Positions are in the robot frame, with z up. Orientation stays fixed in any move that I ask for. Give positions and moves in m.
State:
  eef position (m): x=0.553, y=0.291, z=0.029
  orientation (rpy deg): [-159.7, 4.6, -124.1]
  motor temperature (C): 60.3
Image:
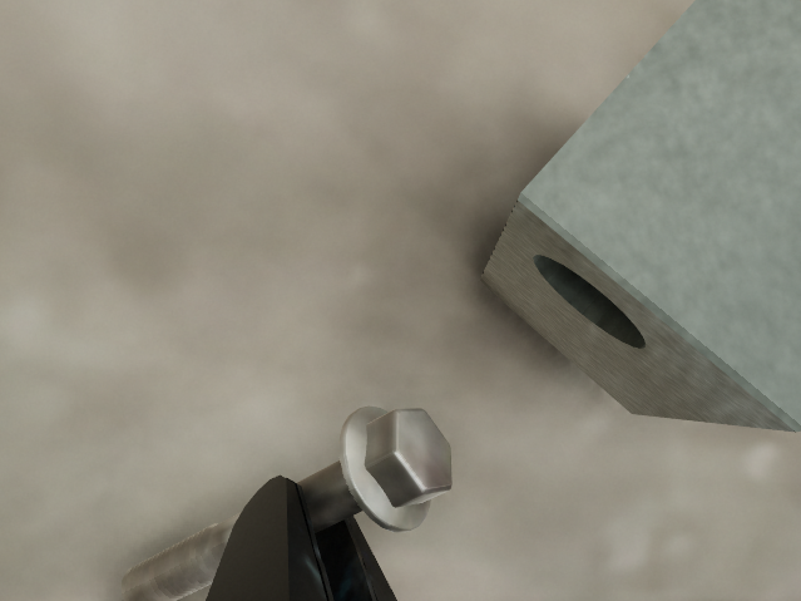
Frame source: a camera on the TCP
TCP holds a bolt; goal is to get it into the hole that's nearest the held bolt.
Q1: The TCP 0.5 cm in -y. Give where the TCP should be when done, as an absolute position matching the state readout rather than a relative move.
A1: x=0.553, y=0.286, z=0.029
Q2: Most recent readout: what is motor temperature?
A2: 60.3 C
